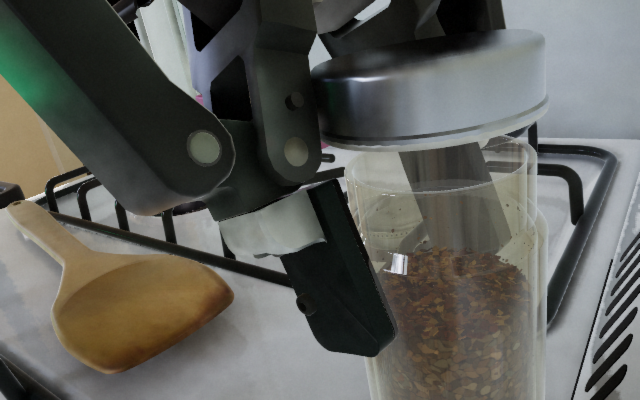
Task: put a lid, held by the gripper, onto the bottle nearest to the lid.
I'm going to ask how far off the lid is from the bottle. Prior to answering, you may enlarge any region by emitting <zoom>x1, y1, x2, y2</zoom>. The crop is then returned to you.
<zoom>280, 0, 640, 360</zoom>
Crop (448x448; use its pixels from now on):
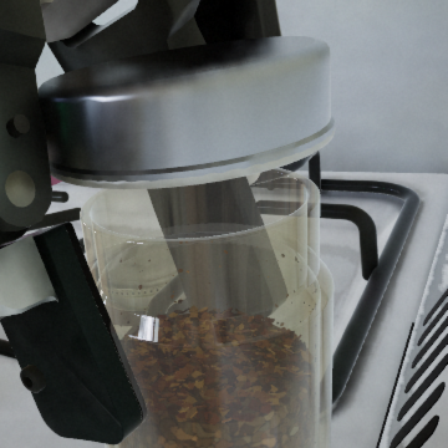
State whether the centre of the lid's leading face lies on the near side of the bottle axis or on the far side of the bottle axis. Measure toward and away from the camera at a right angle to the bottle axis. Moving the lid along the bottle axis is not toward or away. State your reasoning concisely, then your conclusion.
Bottom at (181, 146), bottle at (193, 196)
Gap along the axis ≈ 8.4 mm
Pushed straight on, it lands at (185, 194)
Its miss has a component of 3.0 px to the far side
Scale that way ≈ 1.89 px/mm
Offset = 3.0 / 1.89 = 1.6 mm
Final answer: Far side
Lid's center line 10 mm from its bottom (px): (175, 85)
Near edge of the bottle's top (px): (197, 242)
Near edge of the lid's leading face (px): (183, 187)
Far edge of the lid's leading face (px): (180, 119)
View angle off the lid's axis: 77°
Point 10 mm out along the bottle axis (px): (188, 138)
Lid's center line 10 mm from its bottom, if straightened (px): (176, 85)
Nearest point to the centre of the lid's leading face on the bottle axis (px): (189, 147)
